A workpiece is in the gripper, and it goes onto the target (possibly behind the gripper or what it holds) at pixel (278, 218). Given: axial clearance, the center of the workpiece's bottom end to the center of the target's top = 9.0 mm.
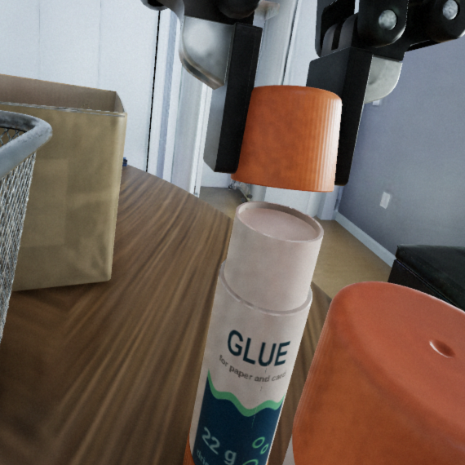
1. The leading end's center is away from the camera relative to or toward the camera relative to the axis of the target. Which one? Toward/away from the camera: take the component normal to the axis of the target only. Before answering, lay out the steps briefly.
Leading end at (279, 183), target at (278, 218)
Gap along the axis ≈ 9.0 mm
Pushed straight on, it lands at (273, 213)
Its miss has a component of 3.9 px away from the camera
Scale that way ≈ 1.4 px/mm
Offset = 3.9 / 1.4 = 2.8 mm
So: away
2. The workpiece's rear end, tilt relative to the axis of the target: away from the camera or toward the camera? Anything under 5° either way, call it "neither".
away
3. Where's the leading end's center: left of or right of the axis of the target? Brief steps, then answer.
Leading end at (279, 183), target at (278, 218)
Gap along the axis ≈ 9.0 mm
Pushed straight on, it lands at (273, 213)
Its miss has a component of 6.5 px left
Scale that way ≈ 3.68 px/mm
Offset = 6.5 / 3.68 = 1.8 mm
So: left
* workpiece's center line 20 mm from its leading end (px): (287, 112)
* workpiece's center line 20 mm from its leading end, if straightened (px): (295, 112)
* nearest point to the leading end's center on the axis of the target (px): (285, 188)
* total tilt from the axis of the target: 14°
